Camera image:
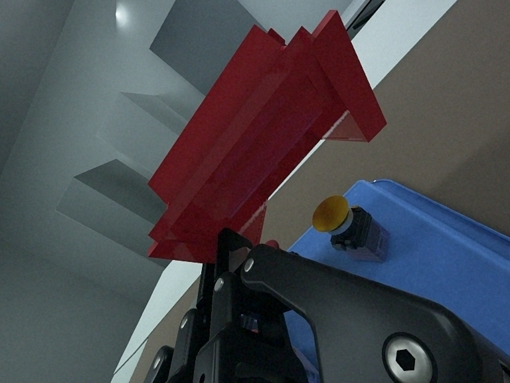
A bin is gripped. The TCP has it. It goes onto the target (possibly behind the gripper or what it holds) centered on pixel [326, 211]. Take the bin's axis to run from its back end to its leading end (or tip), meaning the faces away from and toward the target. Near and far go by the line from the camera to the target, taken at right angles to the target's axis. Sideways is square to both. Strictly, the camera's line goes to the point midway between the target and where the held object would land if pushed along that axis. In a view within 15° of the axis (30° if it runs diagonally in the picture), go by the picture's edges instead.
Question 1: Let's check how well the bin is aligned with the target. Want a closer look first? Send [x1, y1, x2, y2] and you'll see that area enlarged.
[170, 70, 460, 360]
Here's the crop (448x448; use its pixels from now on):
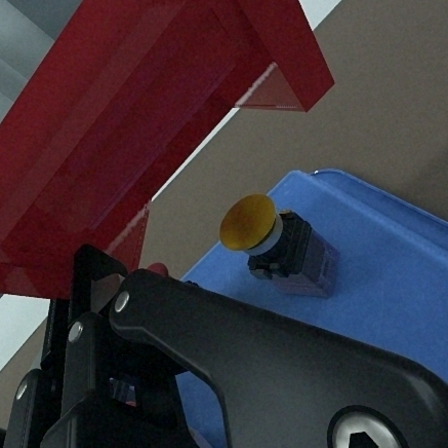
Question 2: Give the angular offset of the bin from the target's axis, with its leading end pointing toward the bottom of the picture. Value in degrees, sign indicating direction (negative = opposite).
+1
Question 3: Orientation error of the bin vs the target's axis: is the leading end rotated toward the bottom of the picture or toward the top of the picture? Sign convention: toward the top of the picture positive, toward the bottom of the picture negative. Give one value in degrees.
-1
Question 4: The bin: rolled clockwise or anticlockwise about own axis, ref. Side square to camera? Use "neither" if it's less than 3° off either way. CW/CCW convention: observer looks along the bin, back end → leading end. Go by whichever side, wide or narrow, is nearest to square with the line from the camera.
Clockwise
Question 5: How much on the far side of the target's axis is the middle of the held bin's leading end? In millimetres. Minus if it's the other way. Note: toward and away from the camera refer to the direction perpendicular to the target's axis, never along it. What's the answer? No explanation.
0
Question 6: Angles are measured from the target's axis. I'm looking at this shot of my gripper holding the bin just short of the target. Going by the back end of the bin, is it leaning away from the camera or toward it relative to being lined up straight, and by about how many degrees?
Away from the camera, 12°
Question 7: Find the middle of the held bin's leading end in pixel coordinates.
(197, 171)
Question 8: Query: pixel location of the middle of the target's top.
(241, 218)
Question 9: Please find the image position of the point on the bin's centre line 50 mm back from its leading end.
(129, 113)
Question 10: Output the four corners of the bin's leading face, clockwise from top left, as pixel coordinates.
(241, 95), (337, 83), (116, 309), (144, 204)
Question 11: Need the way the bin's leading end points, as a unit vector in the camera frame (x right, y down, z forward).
[0.77, 0.64, 0.07]
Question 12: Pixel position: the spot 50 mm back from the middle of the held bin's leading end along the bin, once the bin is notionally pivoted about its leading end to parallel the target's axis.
(128, 114)
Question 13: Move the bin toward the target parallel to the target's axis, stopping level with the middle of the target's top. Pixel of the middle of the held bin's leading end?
(246, 212)
